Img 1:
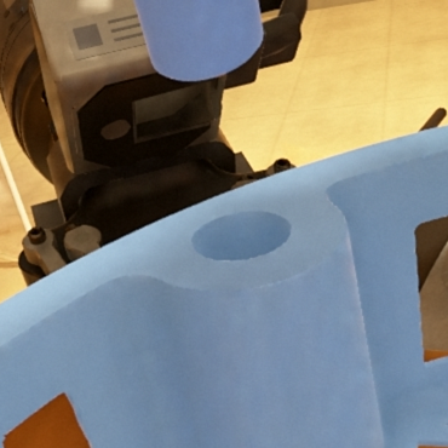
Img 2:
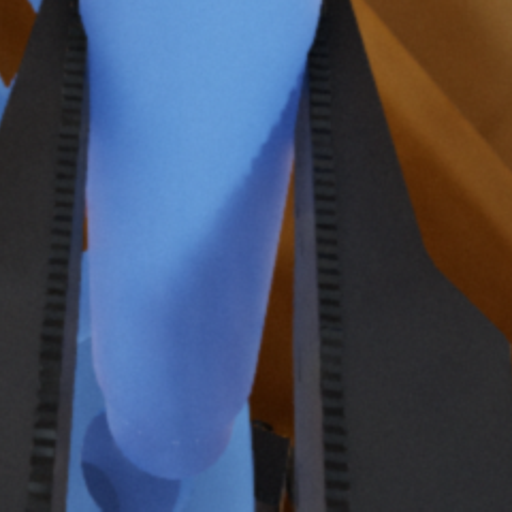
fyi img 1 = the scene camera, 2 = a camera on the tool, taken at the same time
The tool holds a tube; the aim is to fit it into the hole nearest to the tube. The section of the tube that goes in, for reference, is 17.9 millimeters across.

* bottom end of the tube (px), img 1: [207, 51]
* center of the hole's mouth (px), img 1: [241, 234]
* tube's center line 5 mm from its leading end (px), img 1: [201, 21]
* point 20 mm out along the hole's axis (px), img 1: [226, 130]
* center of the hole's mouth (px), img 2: [138, 460]
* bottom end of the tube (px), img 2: [169, 410]
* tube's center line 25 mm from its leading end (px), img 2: [174, 338]
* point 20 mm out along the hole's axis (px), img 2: [161, 442]
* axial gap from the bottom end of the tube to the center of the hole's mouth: 33.6 mm
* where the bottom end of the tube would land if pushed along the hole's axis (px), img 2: [130, 444]
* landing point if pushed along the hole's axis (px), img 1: [235, 241]
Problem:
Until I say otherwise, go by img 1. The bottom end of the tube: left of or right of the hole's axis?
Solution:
left
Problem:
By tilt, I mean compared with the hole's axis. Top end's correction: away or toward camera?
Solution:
away
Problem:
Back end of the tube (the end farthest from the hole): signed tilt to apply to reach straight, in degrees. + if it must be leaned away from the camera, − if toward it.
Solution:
13°
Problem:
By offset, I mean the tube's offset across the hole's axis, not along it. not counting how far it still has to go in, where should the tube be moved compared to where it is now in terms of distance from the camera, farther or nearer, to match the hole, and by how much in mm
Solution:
farther, 2.2 mm
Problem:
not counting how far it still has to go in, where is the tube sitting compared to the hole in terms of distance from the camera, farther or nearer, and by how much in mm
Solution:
nearer, 2.2 mm
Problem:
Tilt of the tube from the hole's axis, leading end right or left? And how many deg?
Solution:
4° right
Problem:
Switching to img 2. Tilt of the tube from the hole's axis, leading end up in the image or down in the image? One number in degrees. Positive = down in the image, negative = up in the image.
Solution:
10
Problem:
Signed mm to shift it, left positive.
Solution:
-1.2 mm
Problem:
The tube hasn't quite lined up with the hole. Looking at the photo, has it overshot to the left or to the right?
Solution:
It has overshot to the left.
